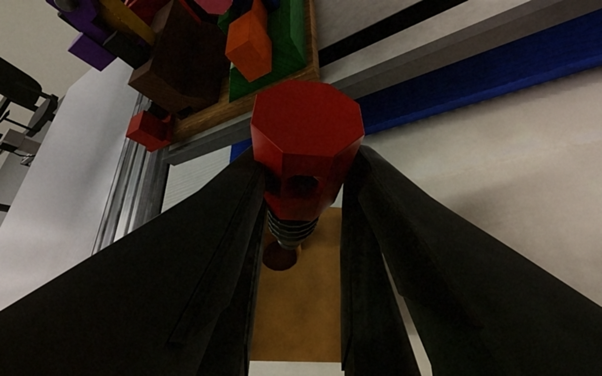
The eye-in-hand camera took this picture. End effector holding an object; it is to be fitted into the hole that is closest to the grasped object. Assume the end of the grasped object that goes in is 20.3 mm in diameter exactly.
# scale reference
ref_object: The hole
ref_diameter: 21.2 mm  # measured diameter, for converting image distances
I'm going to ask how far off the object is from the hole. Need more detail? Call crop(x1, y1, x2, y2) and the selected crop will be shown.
crop(200, 130, 380, 310)
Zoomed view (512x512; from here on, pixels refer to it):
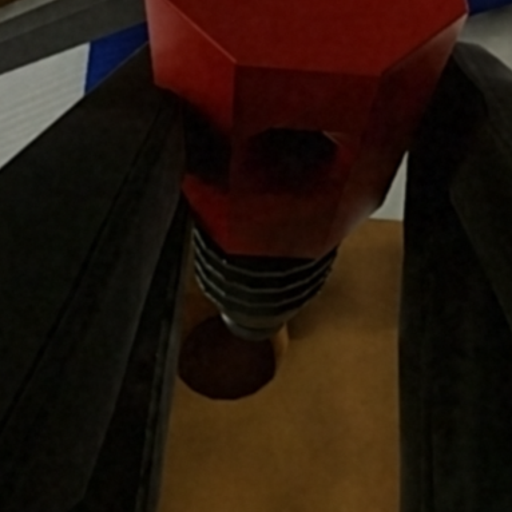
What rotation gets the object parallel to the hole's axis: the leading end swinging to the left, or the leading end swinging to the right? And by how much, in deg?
1° right
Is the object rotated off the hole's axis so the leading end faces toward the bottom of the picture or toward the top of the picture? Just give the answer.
Down
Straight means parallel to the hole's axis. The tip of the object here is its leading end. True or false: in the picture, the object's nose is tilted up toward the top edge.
False
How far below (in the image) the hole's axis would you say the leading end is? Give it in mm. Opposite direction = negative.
-5
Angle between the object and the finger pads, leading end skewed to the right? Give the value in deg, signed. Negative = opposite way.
-1
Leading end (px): (254, 308)
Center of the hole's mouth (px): (227, 336)
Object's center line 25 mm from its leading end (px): (264, 246)
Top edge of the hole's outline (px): (229, 276)
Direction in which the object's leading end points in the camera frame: [-0.10, 0.54, 0.83]
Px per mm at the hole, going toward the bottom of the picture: 5.9
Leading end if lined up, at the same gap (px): (227, 334)
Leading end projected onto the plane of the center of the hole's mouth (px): (254, 310)
